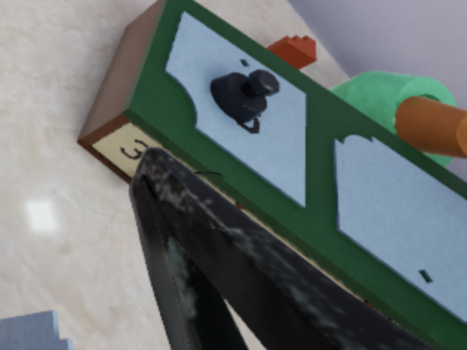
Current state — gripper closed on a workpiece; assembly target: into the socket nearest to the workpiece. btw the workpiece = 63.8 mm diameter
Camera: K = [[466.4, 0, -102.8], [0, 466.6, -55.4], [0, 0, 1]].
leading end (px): (419, 124)
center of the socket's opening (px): (429, 123)
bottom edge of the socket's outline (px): (428, 153)
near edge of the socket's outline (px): (407, 119)
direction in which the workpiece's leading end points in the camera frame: [-0.08, 0.11, 0.99]
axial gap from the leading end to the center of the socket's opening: 5 mm
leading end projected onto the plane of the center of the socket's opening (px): (414, 123)
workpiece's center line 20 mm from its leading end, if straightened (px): (443, 128)
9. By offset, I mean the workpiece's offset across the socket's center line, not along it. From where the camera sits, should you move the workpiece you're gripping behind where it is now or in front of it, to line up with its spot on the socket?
Behind
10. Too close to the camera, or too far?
Too close.
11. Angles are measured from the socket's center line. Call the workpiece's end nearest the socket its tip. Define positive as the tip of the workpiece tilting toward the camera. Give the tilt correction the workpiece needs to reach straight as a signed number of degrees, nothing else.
8
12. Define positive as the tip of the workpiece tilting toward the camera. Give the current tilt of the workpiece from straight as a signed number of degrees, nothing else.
-8
